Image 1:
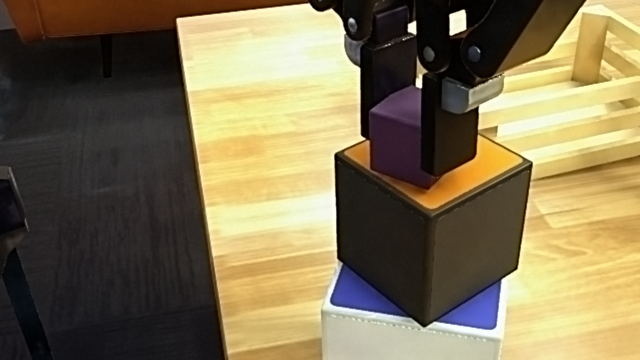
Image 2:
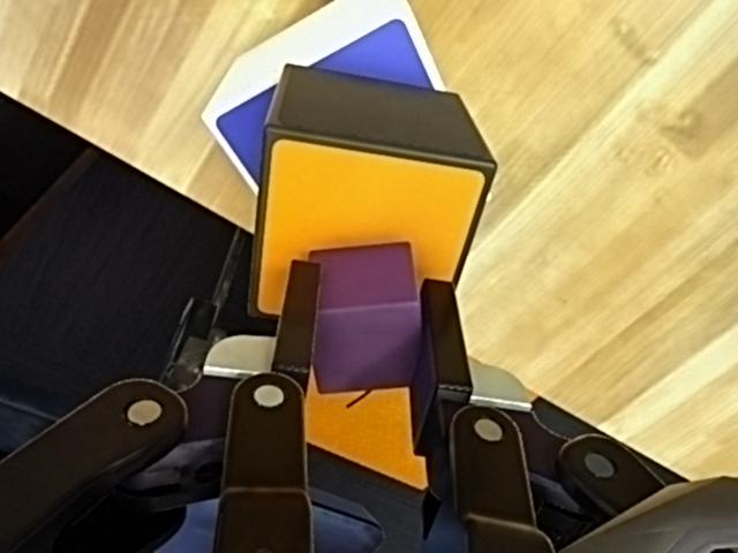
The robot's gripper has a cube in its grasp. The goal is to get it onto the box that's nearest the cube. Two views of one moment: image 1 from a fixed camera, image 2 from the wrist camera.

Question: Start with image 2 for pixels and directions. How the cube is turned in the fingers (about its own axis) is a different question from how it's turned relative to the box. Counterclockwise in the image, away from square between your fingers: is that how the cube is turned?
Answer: Yes
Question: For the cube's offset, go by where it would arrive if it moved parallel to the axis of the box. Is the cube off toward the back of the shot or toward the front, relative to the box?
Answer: Toward the back
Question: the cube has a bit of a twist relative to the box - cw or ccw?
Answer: ccw
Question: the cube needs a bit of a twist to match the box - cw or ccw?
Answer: cw
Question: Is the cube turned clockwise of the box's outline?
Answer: No.
